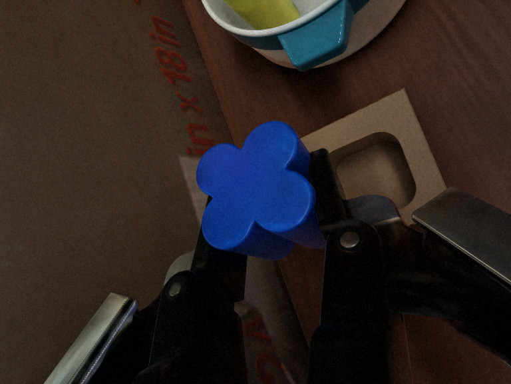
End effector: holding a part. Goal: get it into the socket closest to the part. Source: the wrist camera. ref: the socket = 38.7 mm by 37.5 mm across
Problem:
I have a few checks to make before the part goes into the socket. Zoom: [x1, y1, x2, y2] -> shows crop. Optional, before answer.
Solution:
[210, 60, 500, 350]
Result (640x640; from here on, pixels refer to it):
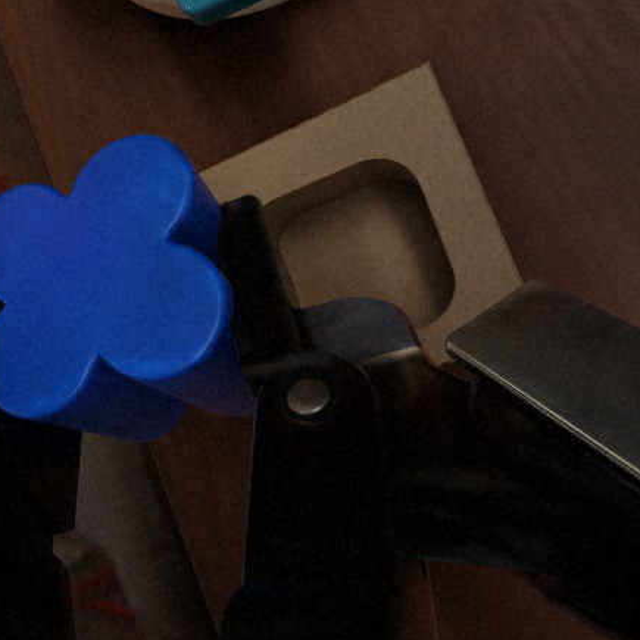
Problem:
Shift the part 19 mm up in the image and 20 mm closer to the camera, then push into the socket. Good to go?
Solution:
No. Tilt the part's rear end 14 degrees down in the image and 5 degrees farther from the camera, pivoting on its leading end. Then make that move, and guide it straight in.
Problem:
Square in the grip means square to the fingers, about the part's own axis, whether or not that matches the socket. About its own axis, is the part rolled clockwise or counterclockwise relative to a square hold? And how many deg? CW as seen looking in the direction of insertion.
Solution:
0 degrees
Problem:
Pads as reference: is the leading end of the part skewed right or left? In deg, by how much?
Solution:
0 degrees
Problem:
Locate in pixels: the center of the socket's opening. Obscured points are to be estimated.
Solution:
(342,259)
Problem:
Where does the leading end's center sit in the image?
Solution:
(176,336)
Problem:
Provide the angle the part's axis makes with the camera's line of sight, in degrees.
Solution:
23 degrees
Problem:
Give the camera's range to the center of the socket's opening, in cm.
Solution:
15.0 cm
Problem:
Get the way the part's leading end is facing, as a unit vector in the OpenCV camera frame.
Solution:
[0.43, 0.28, 0.86]
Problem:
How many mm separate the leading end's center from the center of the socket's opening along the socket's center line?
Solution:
Hard to tell from nearly end-on: probably 27 to 43 mm. A look from the side would settle it.
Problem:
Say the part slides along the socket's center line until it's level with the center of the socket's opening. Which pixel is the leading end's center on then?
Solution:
(244,333)
